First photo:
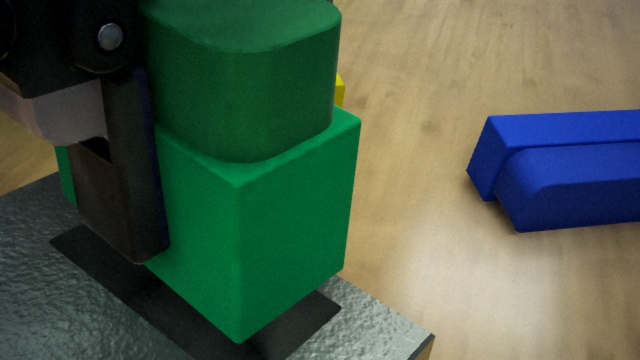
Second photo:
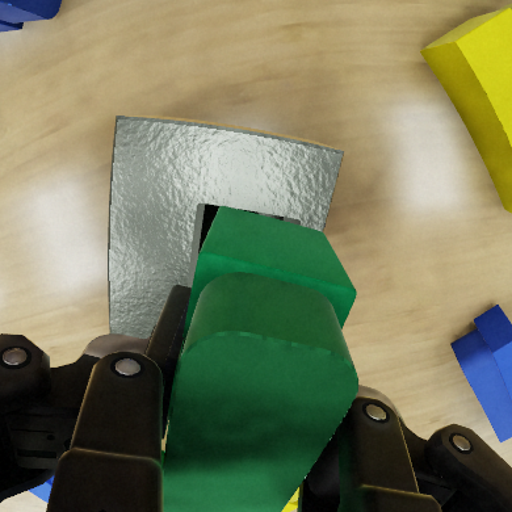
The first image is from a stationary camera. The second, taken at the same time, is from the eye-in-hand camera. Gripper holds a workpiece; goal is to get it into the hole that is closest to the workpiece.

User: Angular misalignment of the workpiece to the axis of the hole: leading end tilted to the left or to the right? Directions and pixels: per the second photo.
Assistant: Right
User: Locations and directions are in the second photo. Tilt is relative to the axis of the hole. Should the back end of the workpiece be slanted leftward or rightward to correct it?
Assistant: It should be slanted rightward.
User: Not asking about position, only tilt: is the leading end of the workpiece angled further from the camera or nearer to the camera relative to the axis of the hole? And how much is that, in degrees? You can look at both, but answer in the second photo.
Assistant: Further, 1°
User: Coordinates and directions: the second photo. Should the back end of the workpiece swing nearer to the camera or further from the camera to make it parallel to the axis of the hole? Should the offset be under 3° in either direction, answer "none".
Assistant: none
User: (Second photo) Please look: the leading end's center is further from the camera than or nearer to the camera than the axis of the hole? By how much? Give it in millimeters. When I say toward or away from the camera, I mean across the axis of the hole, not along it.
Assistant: Nearer, 1.6 mm
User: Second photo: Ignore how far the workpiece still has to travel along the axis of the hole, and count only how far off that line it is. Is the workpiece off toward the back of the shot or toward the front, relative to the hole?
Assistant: Toward the front
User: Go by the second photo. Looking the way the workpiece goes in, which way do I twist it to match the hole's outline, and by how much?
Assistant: Counterclockwise, 4°
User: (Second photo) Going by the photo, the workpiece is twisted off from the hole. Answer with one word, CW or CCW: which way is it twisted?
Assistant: CW
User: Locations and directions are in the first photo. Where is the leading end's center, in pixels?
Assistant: [197, 229]
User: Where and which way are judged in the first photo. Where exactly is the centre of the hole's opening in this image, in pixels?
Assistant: [191, 273]
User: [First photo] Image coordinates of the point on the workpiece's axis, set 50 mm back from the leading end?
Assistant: [186, 24]
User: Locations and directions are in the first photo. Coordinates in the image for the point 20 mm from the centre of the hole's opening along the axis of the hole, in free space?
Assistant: [190, 205]
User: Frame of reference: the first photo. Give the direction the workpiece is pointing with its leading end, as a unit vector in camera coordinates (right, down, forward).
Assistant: [-0.07, 0.81, 0.59]
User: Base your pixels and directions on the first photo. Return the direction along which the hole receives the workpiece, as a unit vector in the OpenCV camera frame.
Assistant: [-0.10, 0.82, 0.57]
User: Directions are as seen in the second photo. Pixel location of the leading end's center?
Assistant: [246, 311]
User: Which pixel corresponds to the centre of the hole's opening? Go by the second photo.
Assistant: [233, 301]
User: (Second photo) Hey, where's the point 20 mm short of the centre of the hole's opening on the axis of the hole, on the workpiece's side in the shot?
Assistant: [231, 334]
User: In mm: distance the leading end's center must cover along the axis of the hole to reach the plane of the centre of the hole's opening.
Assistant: 9.6 mm
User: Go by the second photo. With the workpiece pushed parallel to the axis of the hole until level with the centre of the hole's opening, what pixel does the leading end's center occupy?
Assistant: [246, 297]
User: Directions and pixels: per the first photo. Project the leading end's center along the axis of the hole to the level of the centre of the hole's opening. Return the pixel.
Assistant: [197, 260]
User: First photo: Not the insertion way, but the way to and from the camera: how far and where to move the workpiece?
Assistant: 4.4 mm closer to the camera
